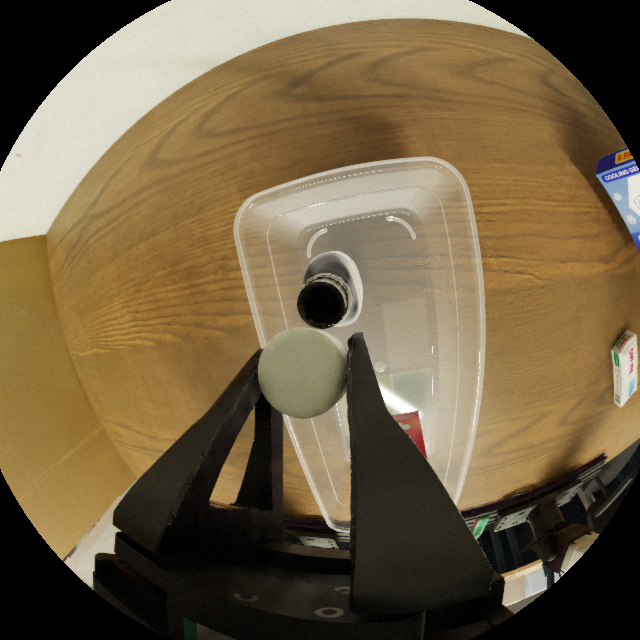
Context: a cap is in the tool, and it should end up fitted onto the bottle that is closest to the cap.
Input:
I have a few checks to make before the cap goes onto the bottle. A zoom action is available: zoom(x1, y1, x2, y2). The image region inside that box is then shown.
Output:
zoom(210, 260, 390, 440)
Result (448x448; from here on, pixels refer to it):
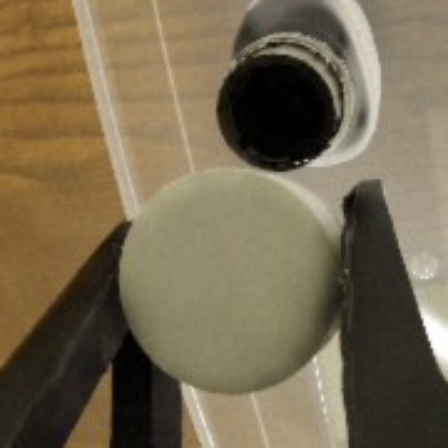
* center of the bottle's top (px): [274, 114]
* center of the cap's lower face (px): [253, 274]
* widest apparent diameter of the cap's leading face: 200 px
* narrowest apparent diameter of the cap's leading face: 192 px
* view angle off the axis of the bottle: 17 deg
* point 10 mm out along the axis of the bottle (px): [264, 126]
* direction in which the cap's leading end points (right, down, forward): [0.23, 0.12, 0.97]
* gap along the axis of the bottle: 38.6 mm
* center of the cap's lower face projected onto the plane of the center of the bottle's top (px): [295, 186]

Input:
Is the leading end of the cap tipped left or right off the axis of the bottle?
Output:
right

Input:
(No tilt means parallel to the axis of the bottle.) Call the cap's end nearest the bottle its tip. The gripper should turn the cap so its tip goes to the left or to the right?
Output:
So the tip goes to the left.

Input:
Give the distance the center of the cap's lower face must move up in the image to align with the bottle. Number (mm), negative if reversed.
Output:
14.9

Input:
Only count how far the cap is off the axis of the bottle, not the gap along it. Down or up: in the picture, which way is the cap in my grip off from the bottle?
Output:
down

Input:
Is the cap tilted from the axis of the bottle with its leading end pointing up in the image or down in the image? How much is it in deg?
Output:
23 deg down

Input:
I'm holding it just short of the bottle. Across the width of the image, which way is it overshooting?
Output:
To the right.

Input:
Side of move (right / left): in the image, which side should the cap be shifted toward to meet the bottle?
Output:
Left
